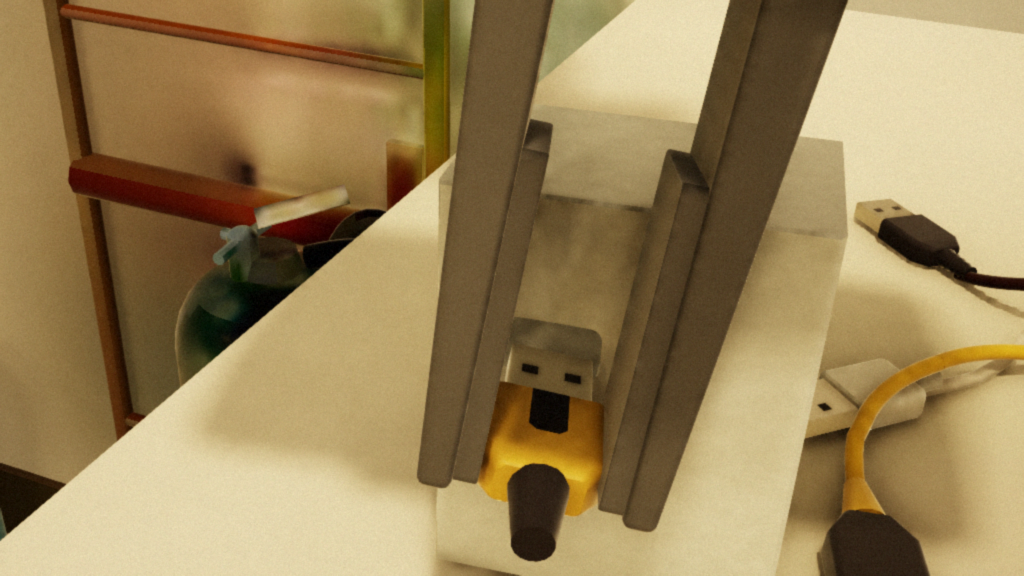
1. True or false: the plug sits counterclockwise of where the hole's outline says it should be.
False.
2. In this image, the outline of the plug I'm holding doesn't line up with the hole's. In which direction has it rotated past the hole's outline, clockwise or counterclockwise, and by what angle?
Clockwise, 9.7°.
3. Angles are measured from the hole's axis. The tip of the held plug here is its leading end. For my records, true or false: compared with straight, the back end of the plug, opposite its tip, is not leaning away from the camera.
True
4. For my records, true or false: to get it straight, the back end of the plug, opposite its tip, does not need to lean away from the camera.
False
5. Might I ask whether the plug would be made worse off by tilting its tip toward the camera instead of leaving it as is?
No
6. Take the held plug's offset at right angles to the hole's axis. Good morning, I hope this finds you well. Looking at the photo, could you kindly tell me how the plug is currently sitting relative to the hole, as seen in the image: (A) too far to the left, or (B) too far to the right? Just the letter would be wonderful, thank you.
B
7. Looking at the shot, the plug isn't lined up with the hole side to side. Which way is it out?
Right
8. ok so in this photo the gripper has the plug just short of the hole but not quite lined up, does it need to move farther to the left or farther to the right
farther to the left
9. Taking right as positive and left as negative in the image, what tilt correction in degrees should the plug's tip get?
8.5°
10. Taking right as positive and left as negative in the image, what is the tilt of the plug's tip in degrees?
-8.5°
